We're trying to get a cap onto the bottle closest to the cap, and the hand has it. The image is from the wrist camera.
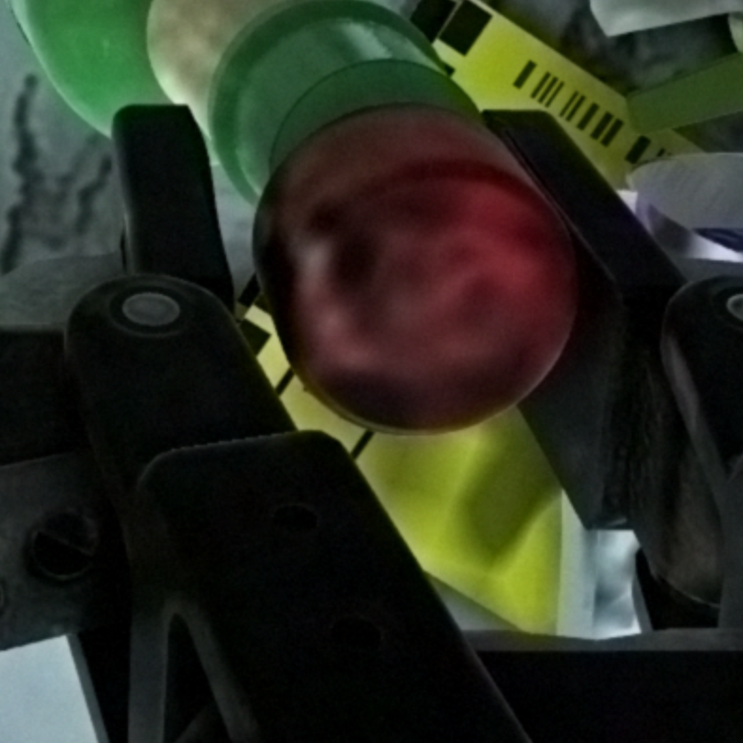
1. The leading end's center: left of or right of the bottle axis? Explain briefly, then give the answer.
Leading end at [391, 232], bottle at [383, 172]
Gap along the axis ≈ 11.4 mm
Pushed straight on, it lands at [359, 191]
Its miss has a component of 23.3 px left
Scale that way ≈ 10.69 px/mm
Offset = 23.3 / 10.69 = 2.2 mm
Answer: left
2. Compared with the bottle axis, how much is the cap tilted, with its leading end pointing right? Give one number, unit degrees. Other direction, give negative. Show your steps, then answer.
Leading end at [391, 232]
10 mm back along its center line: [425, 290]
If it were straight, that would be at [424, 274]
The difference has a component of 1.4 px right
At about 12.3 px/mm, that's 1.4 / 12.3 = 0.1 mm
Its back end leans asin(0.1 / 10) = 1° that way, so its leading end points left
Answer: -1
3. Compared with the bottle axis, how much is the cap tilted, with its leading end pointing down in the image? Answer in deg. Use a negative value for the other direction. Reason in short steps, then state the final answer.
Leading end at [391, 232]
10 mm back along its center line: [425, 290]
If it were straight, that would be at [424, 274]
The difference has a component of 16.5 px down in the image
At about 12.03 px/mm, that's 16.5 / 12.03 = 1.4 mm
Its back end leans asin(1.4 / 10) = 8° that way, so its leading end points up in the image
Answer: -8
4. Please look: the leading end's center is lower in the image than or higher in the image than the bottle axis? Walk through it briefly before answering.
Leading end at [391, 232], bottle at [383, 172]
Gap along the axis ≈ 11.4 mm
Pushed straight on, it lands at [359, 191]
Its miss has a component of 18.7 px down in the image
Scale that way ≈ 10.51 px/mm
Offset = 18.7 / 10.51 = 1.8 mm
Answer: lower
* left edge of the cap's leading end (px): [250, 236]
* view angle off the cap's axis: 31°
